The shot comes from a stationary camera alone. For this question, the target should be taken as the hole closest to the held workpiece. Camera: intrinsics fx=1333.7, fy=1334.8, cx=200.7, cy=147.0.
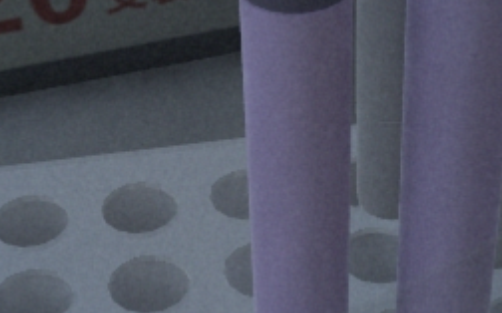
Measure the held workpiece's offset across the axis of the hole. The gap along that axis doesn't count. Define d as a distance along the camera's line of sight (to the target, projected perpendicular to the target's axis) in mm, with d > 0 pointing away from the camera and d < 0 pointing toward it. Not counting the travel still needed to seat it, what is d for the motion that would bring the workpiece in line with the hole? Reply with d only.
-1
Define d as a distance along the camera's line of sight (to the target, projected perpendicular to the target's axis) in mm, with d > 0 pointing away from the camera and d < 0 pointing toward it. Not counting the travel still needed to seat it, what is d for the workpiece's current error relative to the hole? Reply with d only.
1
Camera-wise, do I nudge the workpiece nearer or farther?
nearer
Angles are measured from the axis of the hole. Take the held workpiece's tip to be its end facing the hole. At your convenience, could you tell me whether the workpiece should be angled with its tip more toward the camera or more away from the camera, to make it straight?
Away
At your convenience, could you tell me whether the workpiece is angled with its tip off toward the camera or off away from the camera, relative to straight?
Toward
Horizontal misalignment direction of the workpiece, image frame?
right
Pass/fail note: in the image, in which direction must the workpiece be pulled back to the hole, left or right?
Left
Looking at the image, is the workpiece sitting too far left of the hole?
No
